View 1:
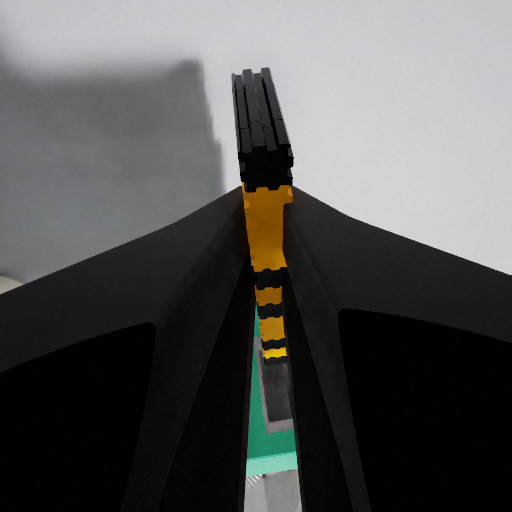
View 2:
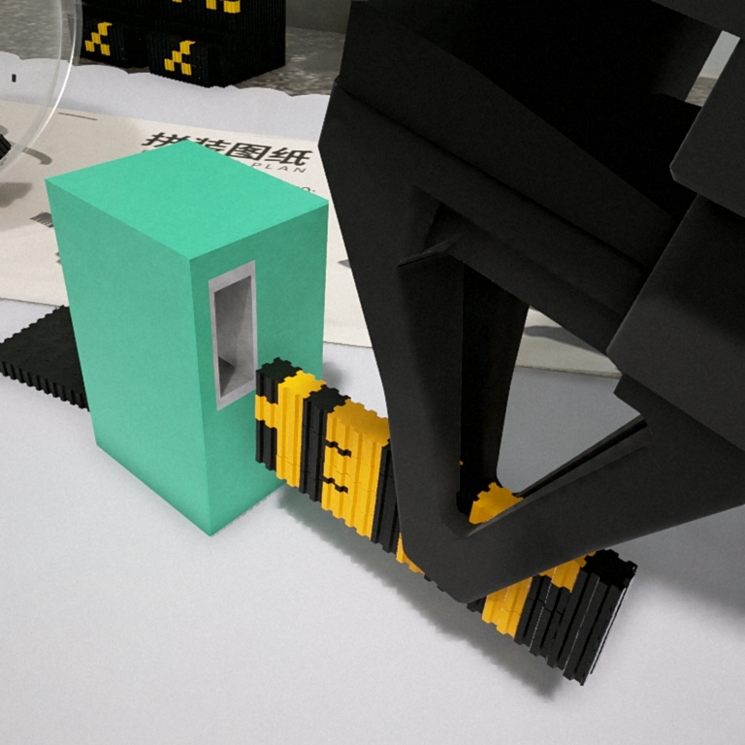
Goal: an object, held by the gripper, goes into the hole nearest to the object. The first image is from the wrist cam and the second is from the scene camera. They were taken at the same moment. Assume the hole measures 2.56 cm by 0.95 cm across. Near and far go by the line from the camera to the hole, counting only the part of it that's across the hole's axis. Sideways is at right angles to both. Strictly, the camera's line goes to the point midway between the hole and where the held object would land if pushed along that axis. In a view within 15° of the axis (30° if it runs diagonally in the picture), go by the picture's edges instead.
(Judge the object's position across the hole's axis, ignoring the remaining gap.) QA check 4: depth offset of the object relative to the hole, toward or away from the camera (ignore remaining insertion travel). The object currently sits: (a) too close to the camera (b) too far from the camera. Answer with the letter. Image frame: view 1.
b

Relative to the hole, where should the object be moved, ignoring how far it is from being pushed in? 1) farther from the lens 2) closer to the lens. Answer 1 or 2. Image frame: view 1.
2

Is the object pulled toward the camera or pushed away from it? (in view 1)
pushed

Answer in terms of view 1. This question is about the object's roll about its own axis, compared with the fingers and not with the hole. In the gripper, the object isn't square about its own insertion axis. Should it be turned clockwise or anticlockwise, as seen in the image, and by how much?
clockwise, 5°

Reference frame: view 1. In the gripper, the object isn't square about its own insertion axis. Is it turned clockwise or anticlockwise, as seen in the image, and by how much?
anticlockwise, 5°

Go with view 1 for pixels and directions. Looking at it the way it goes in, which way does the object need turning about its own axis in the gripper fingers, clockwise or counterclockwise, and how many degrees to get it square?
5° clockwise

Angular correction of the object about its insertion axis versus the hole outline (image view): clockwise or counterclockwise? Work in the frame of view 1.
counterclockwise

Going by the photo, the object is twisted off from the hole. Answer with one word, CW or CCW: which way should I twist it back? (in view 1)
CCW

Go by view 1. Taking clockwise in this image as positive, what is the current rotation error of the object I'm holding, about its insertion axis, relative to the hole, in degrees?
+2°
